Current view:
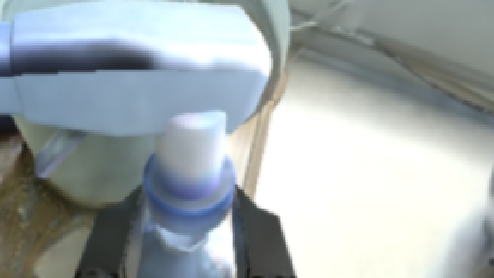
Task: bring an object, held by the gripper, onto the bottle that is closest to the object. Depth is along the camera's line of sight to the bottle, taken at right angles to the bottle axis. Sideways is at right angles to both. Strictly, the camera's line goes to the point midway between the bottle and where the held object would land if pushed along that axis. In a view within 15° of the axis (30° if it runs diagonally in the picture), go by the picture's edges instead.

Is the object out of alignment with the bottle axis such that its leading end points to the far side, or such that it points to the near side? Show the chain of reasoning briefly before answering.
Leading end at [189, 197]
50 mm back along its center line: [191, 99]
If it were straight, that would be at [214, 133]
The difference has a component of 25.6 px to the far side
At about 3.31 px/mm, that's 25.6 / 3.31 = 7.7 mm
Its rear end leans asin(7.7 / 50) = 9° that way, so its leading end points to the near side
Final answer: near side
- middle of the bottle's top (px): [184, 223]
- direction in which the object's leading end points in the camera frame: [-0.01, 0.52, 0.86]
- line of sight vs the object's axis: 32°
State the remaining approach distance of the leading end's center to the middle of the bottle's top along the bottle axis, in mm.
Can't tell exactly at this size: roughly 25 to 44 mm. A closer look would settle it.
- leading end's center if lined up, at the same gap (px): [196, 198]
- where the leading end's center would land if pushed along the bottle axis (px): [178, 222]
